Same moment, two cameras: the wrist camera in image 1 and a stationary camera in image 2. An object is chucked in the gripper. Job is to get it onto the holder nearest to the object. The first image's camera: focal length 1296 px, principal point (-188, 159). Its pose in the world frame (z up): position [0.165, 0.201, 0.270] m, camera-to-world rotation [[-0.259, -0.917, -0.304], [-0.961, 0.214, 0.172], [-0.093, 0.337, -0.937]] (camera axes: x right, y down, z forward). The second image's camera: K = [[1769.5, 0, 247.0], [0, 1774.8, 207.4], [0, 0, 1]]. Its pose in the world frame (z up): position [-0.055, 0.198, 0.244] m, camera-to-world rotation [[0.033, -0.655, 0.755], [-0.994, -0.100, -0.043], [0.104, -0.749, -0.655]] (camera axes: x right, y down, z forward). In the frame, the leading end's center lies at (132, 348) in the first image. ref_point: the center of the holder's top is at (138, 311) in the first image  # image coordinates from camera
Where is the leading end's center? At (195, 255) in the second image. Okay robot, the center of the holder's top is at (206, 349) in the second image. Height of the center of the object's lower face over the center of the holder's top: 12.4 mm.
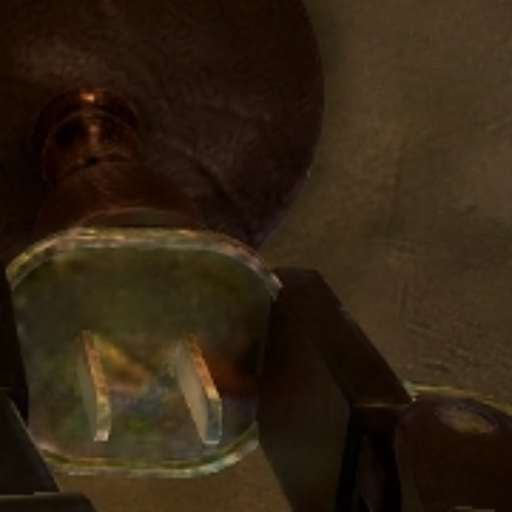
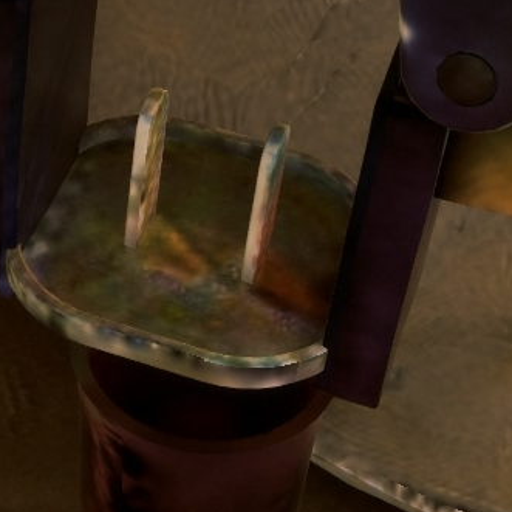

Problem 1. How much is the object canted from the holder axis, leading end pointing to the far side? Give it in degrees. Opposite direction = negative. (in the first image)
-0.7
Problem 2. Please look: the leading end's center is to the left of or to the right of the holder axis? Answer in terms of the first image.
Left
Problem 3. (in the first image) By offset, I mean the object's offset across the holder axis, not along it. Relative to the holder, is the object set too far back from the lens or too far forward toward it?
Too far forward toward the lens, 1 mm.
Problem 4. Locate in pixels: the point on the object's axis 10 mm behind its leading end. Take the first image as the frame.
(145, 388)
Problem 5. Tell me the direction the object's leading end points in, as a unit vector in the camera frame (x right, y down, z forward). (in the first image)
[0.07, -0.34, 0.94]
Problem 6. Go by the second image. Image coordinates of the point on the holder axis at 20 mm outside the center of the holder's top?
(223, 211)
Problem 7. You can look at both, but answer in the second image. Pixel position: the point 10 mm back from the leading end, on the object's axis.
(206, 183)
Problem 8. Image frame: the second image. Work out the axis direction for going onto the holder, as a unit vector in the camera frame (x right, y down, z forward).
[-0.10, 0.75, 0.65]
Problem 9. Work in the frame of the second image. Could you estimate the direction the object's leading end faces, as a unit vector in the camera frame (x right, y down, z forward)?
[-0.12, 0.74, 0.66]
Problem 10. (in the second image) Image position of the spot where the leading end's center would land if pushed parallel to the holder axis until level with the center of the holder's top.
(186, 338)
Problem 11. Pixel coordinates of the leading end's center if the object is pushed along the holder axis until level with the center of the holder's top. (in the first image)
(120, 305)
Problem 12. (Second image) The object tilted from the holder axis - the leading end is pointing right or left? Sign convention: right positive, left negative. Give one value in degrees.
-1.1
